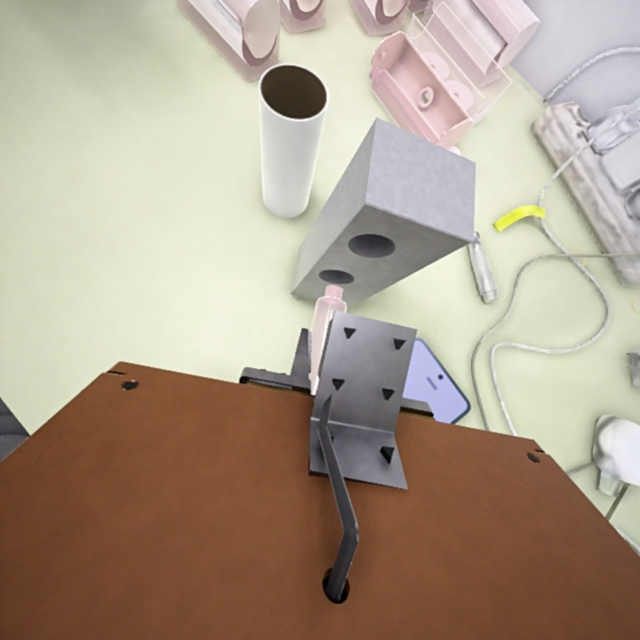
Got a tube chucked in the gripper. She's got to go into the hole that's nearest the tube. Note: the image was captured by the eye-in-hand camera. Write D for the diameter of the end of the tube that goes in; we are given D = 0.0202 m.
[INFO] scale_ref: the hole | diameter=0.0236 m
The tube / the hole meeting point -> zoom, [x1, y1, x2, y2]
[270, 250, 370, 350]
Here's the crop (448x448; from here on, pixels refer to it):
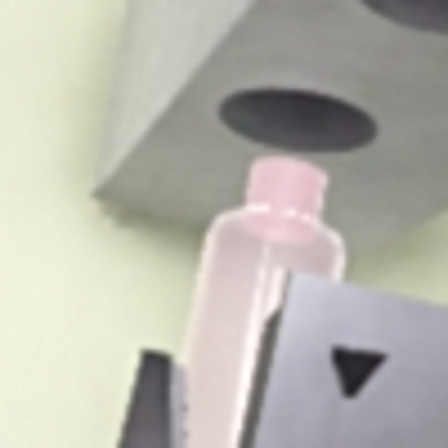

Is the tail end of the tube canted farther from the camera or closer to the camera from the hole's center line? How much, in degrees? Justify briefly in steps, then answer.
If it were straight, the tube would be seen about 70° from end-on
It's seen about 71° from end-on
Its tail end leans 71 - 70 = 1° farther from the camera, so its leading end points closer to the camera
Final answer: farther, 1 degree

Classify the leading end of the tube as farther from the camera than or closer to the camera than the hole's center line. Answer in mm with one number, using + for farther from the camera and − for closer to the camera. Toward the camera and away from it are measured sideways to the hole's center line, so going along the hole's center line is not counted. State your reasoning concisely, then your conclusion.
Leading end at [289, 170], hole at [297, 122]
Gap along the axis ≈ 6.5 mm
Pushed straight in, it lands at [296, 129]
Its miss has a component of 7.3 px farther from the camera
Scale that way ≈ 2.61 px/mm
Offset = 7.3 / 2.61 = 2.8 mm
Final answer: +2.8

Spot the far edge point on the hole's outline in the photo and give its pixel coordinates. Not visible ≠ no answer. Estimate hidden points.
[293, 151]

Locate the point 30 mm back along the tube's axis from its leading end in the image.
[252, 369]

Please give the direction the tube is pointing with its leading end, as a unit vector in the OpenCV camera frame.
[0.19, -0.96, 0.21]
